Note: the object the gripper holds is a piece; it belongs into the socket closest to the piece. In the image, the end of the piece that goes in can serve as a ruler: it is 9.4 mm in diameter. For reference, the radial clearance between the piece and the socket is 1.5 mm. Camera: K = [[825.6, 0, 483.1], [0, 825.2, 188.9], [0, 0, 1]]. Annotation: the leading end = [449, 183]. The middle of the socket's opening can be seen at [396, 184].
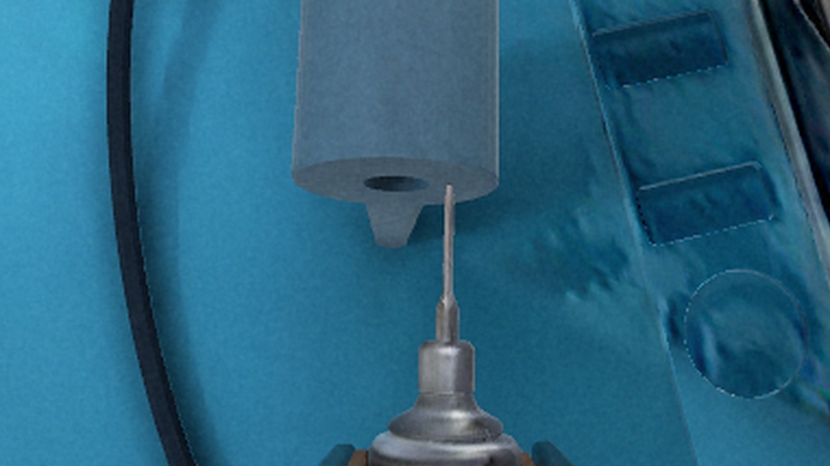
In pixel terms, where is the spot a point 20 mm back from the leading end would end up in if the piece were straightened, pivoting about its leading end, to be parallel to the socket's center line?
[447, 302]
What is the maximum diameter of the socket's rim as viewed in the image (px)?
68
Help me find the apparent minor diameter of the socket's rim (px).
16
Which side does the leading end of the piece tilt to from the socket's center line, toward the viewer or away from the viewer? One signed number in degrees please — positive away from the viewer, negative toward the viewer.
-8
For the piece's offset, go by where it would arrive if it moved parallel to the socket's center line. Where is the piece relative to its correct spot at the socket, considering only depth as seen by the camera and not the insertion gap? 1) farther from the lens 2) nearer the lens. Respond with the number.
2
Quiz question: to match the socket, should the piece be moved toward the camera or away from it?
Away from it
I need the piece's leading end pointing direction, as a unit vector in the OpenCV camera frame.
[0.01, -1.00, 0.09]
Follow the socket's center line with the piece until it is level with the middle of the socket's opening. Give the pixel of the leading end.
[449, 167]
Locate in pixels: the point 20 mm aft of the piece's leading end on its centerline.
[447, 303]
